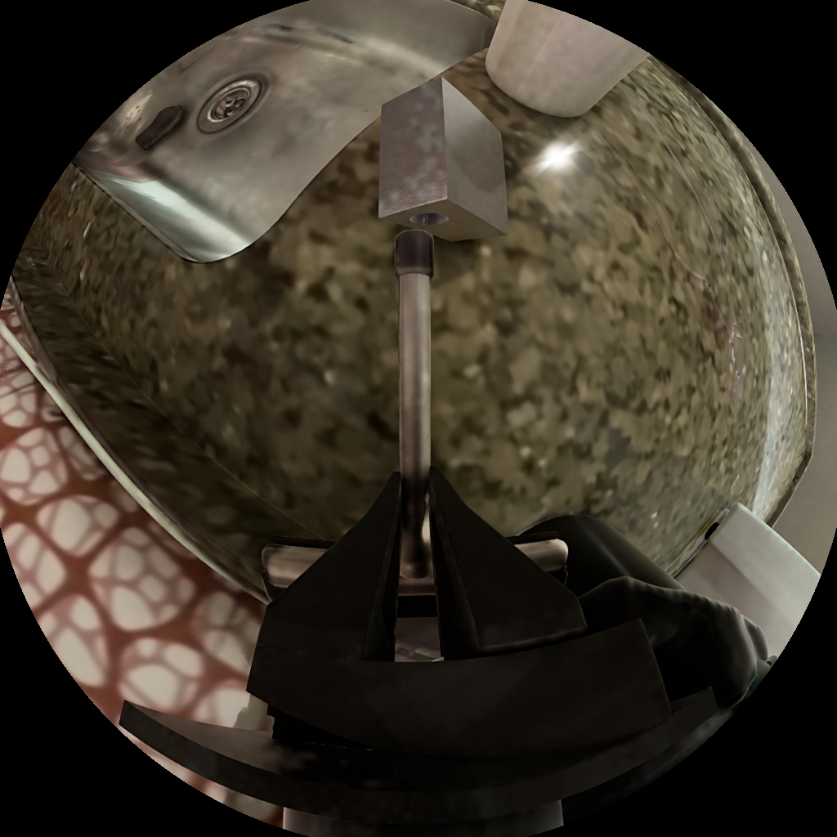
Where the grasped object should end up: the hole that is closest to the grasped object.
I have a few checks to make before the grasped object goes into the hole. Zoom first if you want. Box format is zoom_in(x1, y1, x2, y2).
zoom_in(300, 180, 520, 400)
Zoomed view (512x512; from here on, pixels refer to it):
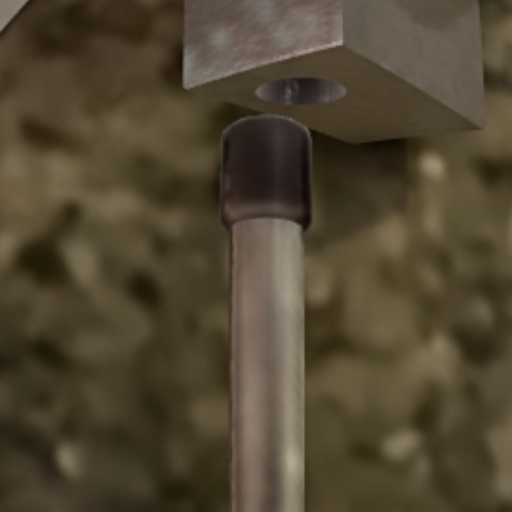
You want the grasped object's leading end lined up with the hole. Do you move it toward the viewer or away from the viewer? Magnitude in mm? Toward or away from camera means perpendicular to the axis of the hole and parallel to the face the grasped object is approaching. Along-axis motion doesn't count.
Away, 6 mm
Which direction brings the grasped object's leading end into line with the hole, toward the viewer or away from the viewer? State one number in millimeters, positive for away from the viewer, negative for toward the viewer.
+6
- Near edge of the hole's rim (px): (301, 77)
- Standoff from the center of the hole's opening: 9 mm
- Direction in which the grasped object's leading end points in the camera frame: [0.00, -0.99, -0.13]
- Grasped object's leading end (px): (266, 132)
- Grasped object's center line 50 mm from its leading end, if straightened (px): (269, 438)
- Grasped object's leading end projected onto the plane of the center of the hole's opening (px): (265, 81)
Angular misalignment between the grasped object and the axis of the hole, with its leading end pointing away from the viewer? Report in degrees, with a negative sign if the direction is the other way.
+12
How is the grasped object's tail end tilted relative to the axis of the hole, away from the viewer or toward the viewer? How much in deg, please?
Toward, 12°
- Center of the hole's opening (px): (301, 91)
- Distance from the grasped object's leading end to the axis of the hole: 8 mm
